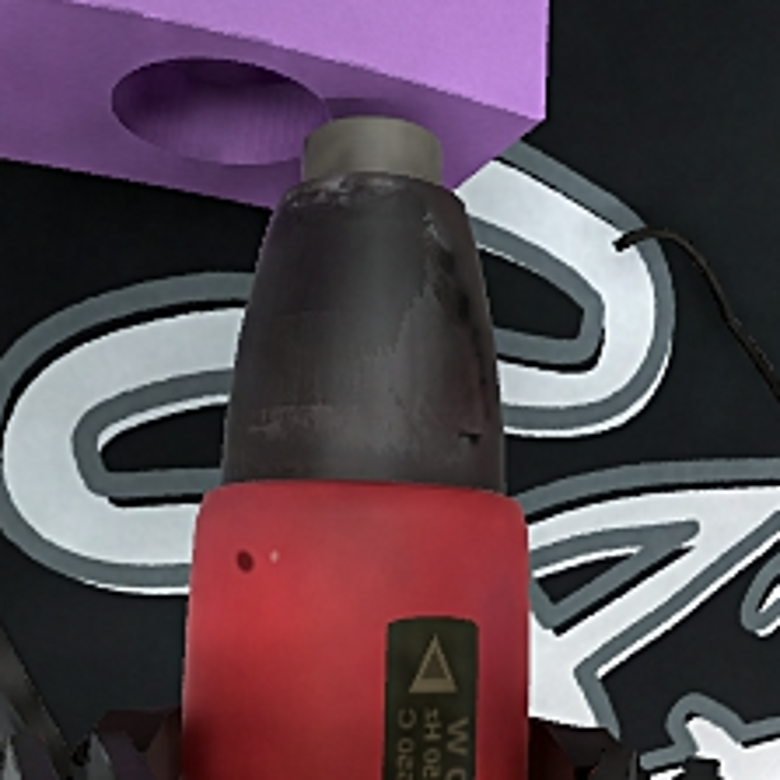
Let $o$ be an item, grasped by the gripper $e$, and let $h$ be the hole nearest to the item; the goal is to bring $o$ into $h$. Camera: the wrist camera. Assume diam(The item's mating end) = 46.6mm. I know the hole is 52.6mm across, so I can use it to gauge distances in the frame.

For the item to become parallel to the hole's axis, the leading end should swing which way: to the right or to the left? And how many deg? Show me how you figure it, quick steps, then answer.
Leading end at (372, 144)
50 mm back along its center line: (366, 353)
If it were straight, that would be at (351, 350)
The difference has a component of 16.2 px to the right
At about 4.59 px/mm, that's 16.2 / 4.59 = 3.5 mm
Its back end leans asin(3.5 / 50) = 4° that way, so its leading end points to the left
So: right, 4°
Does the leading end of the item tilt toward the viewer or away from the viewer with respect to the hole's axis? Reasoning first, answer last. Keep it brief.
If it were straight, the item would be seen about 63° from end-on
It's seen about 65° from end-on
Its back end leans 65 - 63 = 2° away from the viewer, so its leading end points toward the viewer
So: toward
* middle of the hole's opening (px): (220, 115)
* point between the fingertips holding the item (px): (353, 712)
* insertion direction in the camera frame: [0.10, -0.99, 0.11]
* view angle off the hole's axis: 62°
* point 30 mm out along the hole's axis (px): (202, 230)
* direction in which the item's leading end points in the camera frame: [0.03, -1.00, 0.06]
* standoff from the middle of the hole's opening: 5.5 mm
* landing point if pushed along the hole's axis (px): (375, 124)
